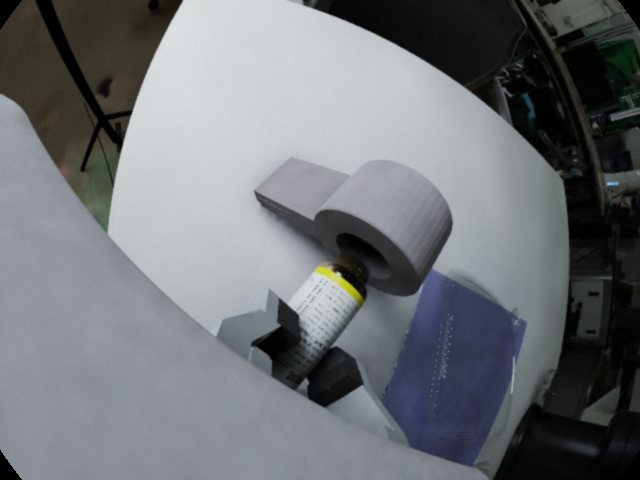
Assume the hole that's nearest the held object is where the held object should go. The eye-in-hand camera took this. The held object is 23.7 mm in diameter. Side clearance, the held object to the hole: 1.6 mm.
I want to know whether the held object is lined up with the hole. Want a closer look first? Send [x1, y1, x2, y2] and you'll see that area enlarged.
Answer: [250, 220, 450, 420]
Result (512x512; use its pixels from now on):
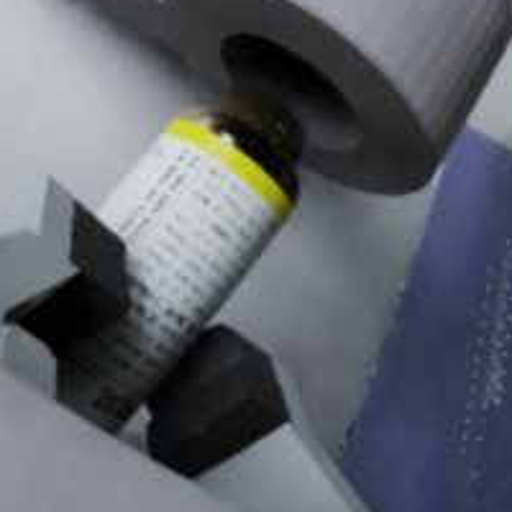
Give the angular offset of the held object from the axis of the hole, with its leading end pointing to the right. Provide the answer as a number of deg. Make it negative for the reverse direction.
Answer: 0
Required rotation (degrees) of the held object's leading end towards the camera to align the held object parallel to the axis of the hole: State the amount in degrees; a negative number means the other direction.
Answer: -1
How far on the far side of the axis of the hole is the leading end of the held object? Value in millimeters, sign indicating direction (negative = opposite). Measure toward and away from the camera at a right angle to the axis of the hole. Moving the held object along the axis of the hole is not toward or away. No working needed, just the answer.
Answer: 5.1
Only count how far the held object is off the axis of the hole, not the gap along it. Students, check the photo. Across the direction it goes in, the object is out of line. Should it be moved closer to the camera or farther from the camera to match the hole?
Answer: Closer
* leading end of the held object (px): (270,117)
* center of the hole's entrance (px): (289,95)
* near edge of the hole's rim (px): (312,65)
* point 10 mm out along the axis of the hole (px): (251,143)
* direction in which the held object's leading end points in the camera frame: [0.62, -0.72, 0.33]
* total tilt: 1 deg
